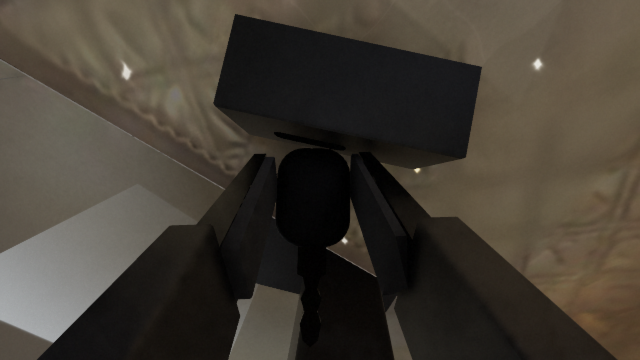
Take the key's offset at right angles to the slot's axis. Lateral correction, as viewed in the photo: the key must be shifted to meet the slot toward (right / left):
Left
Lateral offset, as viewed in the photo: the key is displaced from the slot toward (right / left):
Right
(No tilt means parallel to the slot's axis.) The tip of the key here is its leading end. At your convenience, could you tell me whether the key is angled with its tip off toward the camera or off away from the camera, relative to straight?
Away
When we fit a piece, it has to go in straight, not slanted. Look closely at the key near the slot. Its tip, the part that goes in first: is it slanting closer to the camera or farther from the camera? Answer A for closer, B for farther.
B
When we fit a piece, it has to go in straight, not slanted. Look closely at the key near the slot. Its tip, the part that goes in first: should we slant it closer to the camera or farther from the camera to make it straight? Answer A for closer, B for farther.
A
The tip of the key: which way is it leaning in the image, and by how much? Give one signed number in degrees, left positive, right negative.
10°
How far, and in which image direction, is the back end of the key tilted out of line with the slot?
10° to the right
